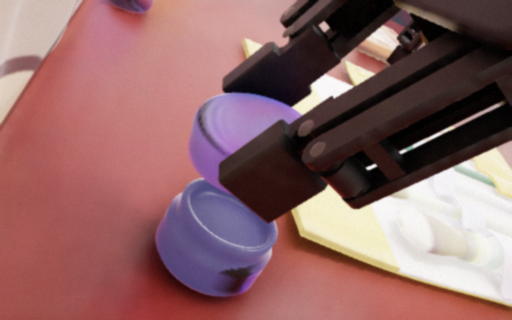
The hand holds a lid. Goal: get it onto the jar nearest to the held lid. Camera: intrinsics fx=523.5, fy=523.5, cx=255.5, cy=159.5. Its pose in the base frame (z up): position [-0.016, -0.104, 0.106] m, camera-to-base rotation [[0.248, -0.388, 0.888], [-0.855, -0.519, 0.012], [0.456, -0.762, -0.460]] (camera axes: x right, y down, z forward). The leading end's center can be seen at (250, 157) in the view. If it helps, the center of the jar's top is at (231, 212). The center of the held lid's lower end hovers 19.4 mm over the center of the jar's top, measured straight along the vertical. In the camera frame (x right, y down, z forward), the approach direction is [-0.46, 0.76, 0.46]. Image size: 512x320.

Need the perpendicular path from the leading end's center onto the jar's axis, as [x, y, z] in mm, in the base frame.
[0.9, -3.6, 0.0]

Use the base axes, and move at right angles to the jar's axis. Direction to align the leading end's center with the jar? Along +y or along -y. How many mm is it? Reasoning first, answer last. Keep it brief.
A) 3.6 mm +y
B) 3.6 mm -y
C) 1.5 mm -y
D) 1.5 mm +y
Move right ≈ 3.6 mm, along [0.01, -1.00, 0.00]
Move to the far side ≈ 0.8 mm, along [1.00, 0.01, 0.00]
y: 3.6 × -1.0 + 0.8 × 0.01 = -3.6 mm
Answer: B

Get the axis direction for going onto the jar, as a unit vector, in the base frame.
[0.00, 0.00, -1.00]

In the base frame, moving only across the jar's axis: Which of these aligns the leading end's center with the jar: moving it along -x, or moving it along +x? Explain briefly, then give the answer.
Move right ≈ 3.6 mm, along [0.01, -1.00, 0.00]
Move to the far side ≈ 0.8 mm, along [1.00, 0.01, 0.00]
x: 3.6 × 0.01 + 0.8 × 1.0 = 0.8 mm
Answer: +x

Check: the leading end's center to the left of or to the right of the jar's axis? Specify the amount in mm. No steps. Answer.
Left, 3.6 mm

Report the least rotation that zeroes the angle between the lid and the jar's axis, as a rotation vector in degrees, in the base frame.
[11, 10, 0]

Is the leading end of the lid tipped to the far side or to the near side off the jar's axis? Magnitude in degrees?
Far side, 10 deg

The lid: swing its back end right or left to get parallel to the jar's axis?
Right

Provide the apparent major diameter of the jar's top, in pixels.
105 px

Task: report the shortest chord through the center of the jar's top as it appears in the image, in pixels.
59 px

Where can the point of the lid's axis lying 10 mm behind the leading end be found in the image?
(259, 128)

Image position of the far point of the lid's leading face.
(266, 127)

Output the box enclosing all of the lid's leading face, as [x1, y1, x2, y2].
[187, 120, 310, 201]

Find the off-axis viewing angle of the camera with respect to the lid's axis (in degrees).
54 deg

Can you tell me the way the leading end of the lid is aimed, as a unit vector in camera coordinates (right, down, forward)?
[-0.24, 0.77, 0.59]

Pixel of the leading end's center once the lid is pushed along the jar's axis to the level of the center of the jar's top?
(220, 207)
